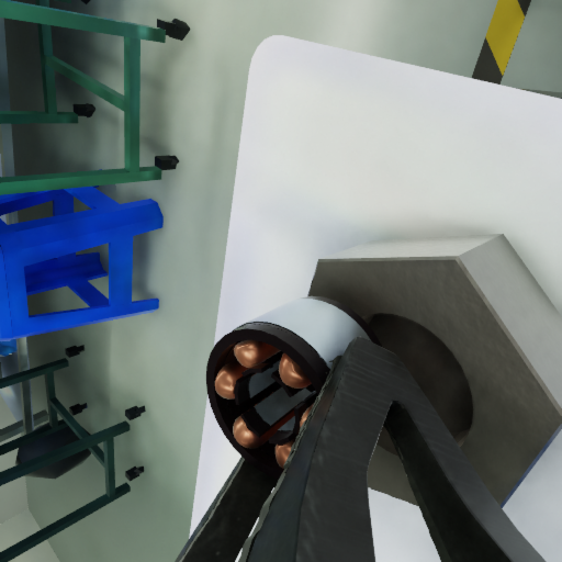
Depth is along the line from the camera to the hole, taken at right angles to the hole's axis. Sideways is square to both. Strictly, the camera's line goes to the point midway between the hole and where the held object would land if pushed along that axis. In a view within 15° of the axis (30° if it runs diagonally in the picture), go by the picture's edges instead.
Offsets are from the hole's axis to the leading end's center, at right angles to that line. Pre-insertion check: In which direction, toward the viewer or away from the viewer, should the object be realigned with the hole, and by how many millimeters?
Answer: Toward the viewer, 6.2 mm

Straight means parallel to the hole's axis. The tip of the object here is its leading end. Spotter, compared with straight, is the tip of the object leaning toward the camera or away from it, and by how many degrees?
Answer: Away from the camera, 5°

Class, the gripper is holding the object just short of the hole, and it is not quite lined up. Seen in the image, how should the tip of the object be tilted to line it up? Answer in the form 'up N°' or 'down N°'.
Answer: down 4°

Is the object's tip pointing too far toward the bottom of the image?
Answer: No

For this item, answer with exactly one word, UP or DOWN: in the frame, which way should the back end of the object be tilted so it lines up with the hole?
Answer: UP

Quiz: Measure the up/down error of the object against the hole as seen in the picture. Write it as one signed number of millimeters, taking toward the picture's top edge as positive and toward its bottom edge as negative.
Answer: +14.5 mm
